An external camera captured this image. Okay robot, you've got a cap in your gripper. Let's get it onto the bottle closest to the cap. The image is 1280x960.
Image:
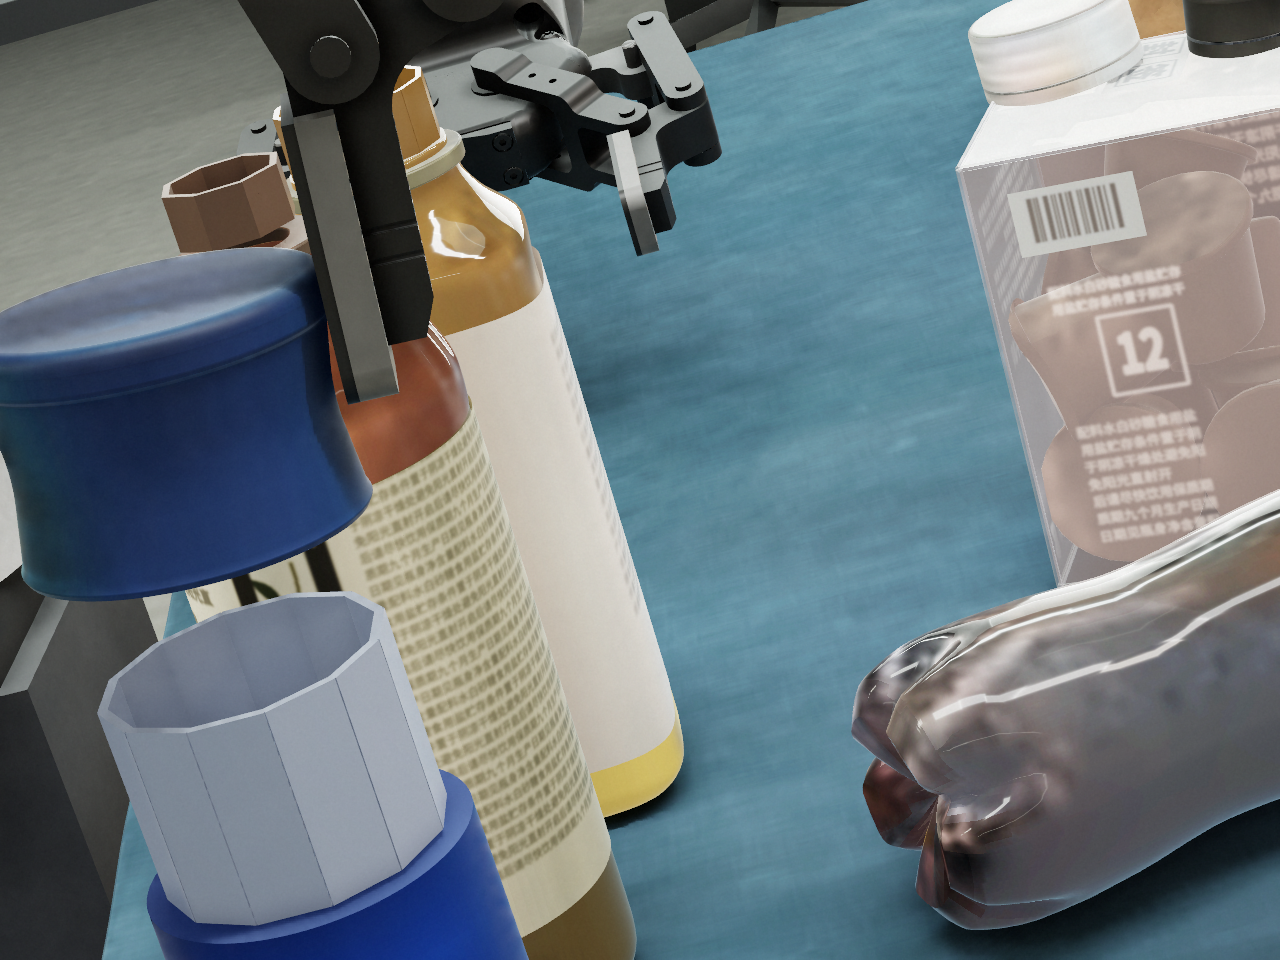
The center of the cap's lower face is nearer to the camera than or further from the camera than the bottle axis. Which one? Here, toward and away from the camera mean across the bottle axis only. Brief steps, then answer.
Leading end at (199, 534), bottle at (242, 660)
Gap along the axis ≈ 17.3 mm
Pushed straight on, it lands at (240, 650)
Its miss has a component of 9.2 px further from the camera
Scale that way ≈ 2.72 px/mm
Offset = 9.2 / 2.72 = 3.4 mm
Answer: Further

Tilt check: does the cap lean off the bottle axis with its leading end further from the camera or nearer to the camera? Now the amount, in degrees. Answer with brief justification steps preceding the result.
If it were straight, the cap would be seen about 71° from end-on
It's seen about 74° from end-on
Its upper end leans 74 - 71 = 3° further from the camera, so its leading end points nearer to the camera
Answer: 3° nearer

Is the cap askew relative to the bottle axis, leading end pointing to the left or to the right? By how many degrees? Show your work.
Leading end at (199, 534)
30 mm back along its center line: (142, 316)
If it were straight, that would be at (124, 324)
The difference has a component of 20.0 px to the right
At about 7.9 px/mm, that's 20.0 / 7.9 = 2.5 mm
Its upper end leans asin(2.5 / 30) = 5° that way, so its leading end points to the left
Answer: 5° left
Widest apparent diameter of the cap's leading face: 361 px
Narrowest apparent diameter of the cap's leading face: 100 px
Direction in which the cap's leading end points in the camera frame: [0.20, 0.94, 0.29]
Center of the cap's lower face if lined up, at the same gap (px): (200, 542)
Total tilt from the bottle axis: 5°
